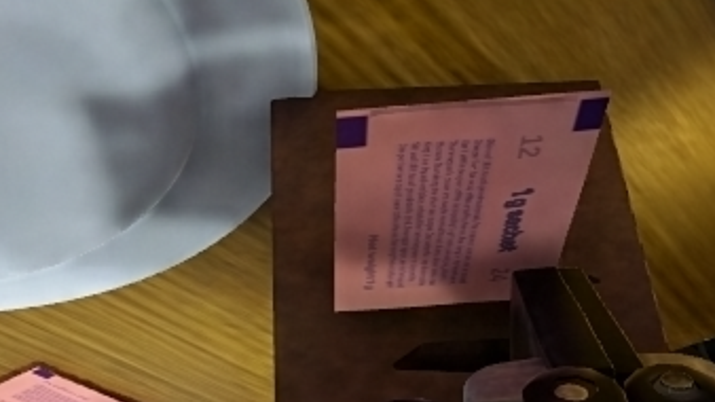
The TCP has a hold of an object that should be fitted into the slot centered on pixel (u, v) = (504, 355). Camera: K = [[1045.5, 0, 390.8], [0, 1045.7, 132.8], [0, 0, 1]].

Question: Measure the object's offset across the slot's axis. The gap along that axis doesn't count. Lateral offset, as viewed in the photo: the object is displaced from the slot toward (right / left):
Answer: Left
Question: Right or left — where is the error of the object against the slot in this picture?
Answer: Left
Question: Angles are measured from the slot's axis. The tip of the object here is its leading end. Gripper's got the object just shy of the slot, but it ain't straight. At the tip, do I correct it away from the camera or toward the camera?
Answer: Toward
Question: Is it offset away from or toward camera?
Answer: Away
